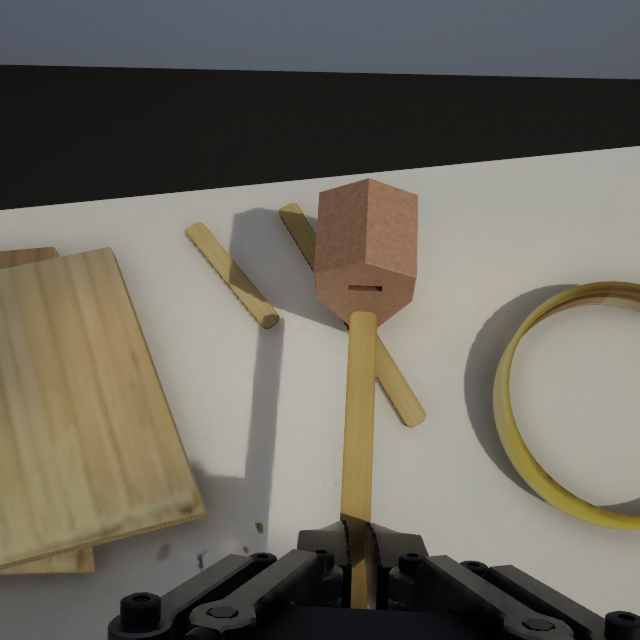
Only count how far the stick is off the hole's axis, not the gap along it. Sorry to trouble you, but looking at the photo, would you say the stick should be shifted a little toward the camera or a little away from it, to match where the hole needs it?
away

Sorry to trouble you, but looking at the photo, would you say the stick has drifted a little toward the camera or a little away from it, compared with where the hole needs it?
toward
